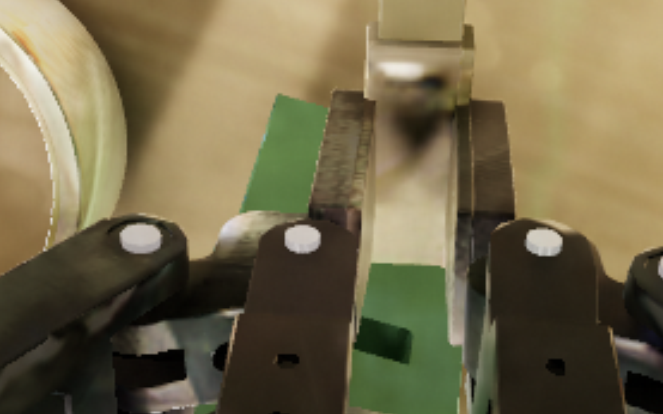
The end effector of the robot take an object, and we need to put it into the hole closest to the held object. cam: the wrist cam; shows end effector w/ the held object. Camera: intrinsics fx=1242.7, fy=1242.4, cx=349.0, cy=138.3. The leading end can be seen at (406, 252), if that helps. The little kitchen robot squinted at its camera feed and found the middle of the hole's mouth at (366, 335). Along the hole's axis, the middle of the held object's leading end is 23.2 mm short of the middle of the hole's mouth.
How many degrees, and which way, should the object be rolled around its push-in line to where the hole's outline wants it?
7° clockwise.
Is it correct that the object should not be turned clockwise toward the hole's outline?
No
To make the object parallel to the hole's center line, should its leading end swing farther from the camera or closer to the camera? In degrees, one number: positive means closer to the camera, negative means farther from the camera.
4
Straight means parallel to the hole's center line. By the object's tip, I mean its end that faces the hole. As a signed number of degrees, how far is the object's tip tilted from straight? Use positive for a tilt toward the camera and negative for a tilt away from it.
-4°
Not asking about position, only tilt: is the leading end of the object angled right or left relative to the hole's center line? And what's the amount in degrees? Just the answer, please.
Right, 12°
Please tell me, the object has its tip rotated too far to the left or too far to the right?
Too far to the right.
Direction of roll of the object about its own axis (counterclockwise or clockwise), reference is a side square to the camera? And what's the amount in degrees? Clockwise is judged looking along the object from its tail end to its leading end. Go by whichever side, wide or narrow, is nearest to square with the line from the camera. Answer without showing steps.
Counterclockwise, 3°
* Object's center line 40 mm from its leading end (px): (419, 55)
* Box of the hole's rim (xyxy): [317, 306, 413, 365]
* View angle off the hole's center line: 44°
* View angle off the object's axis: 45°
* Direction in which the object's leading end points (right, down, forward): [-0.02, 0.77, 0.64]
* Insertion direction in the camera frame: [-0.24, 0.75, 0.61]
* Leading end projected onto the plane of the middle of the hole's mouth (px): (370, 343)
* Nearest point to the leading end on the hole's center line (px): (401, 244)
